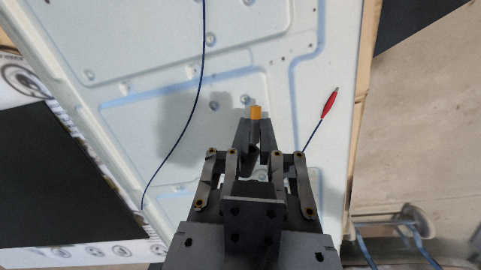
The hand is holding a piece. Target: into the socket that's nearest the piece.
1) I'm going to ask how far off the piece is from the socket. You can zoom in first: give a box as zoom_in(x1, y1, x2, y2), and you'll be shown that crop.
zoom_in(190, 70, 290, 170)
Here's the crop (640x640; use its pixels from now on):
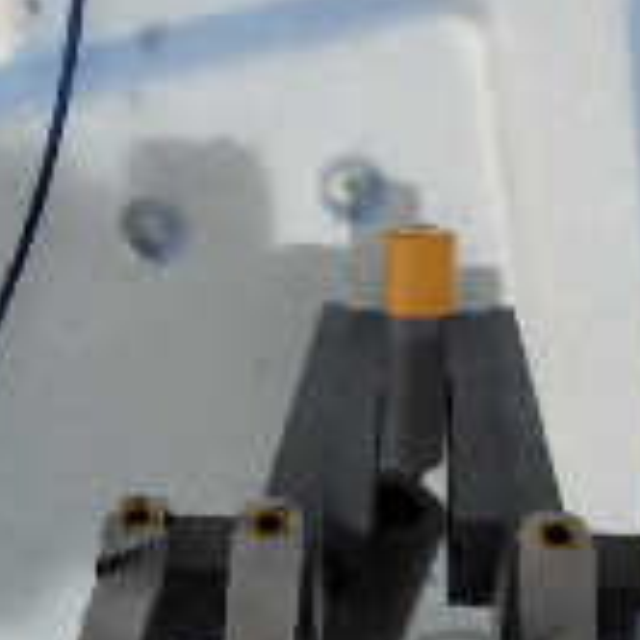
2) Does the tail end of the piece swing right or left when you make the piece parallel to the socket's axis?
right
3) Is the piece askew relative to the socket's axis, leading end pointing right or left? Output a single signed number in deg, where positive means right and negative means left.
+16
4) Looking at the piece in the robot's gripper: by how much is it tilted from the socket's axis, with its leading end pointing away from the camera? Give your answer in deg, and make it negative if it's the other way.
-4
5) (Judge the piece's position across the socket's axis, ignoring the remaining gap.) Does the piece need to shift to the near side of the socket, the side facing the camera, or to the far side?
near
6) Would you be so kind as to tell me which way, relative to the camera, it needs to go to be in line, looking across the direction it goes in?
Toward the camera
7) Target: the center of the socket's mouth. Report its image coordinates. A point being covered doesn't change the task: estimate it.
(386, 501)
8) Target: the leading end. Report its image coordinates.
(411, 463)
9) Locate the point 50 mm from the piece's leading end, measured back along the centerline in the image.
(420, 225)
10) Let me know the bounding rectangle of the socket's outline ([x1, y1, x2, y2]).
[347, 478, 426, 525]
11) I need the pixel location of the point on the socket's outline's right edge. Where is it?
(425, 515)
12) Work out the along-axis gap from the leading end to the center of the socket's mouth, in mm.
4.6 mm
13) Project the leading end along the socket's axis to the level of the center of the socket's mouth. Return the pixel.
(405, 481)
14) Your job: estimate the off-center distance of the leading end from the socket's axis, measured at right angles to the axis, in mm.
11.1 mm
